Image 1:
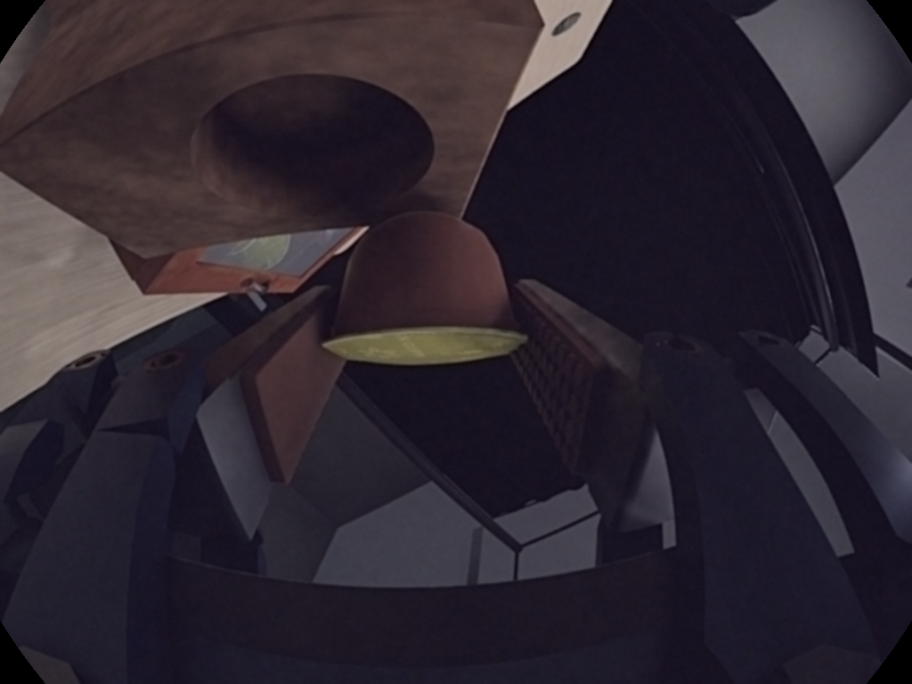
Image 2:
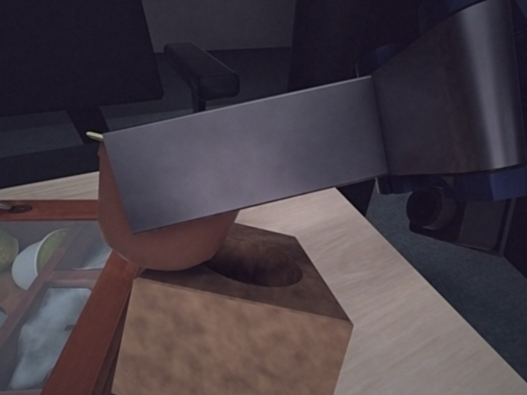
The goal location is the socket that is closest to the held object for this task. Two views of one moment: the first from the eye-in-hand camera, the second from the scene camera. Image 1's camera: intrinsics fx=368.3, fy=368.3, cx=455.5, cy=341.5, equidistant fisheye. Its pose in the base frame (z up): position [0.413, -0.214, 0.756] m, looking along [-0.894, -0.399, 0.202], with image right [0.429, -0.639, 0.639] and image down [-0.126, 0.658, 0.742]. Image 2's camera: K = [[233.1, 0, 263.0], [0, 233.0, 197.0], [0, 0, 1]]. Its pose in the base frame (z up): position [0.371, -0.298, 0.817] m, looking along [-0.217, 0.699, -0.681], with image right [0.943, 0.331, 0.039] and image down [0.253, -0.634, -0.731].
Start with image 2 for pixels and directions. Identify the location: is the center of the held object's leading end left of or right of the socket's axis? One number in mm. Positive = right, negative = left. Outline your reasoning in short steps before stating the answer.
Leading end at [158, 259], socket at [250, 258]
Gap along the axis ≈ 2.0 mm
Pushed straight in, it lands at [157, 264]
Its miss has a component of 87.7 px left
Scale that way ≈ 2.55 px/mm
Offset = 87.7 / 2.55 = 34.4 mm
So: -34.4

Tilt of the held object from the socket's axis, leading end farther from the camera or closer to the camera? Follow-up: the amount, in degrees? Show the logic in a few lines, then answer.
If it were straight, the held object would be seen about 66° from end-on
It's seen about 69° from end-on
Its back end leans 69 - 66 = 3° farther from the camera, so its leading end points closer to the camera
So: 3° closer

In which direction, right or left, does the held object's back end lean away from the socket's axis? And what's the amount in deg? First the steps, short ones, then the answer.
Leading end at [158, 259]
10 mm back along its center line: [166, 230]
If it were straight, that would be at [164, 231]
The difference has a component of 1.7 px right
At about 3.11 px/mm, that's 1.7 / 3.11 = 0.5 mm
Its back end leans asin(0.5 / 10) = 3° that way, so its leading end points left
So: 3° right

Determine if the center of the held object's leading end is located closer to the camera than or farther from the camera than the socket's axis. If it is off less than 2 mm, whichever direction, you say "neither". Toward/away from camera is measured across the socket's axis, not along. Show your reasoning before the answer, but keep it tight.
Image 2: leading end at [158, 259], socket at [250, 258]
Image 1: leading end at [422, 227], socket at [311, 163]
Let g be the gap along the axis, d the offset away from image 2's camera, and s the offset to the right in image 2
s ≈ -34.3 mm
In image 2 it looks -7.4 mm out along the axis: 0.94 g + 0.34 d + 0.06 s = -7.4
In image 1 it looks 31.3 mm across the axis (right is positive): -0.95 d - 0.32 s = 31.3
Solving: g = 2.1 mm, d = -21.4 mm
So: closer
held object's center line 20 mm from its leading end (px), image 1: [424, 296]
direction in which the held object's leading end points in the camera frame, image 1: [-0.04, -0.99, 0.15]
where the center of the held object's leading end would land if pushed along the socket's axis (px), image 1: [422, 221]

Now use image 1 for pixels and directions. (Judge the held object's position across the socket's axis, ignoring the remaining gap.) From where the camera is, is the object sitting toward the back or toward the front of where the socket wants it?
back

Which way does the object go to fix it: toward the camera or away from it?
Toward the camera, 31.4 mm.
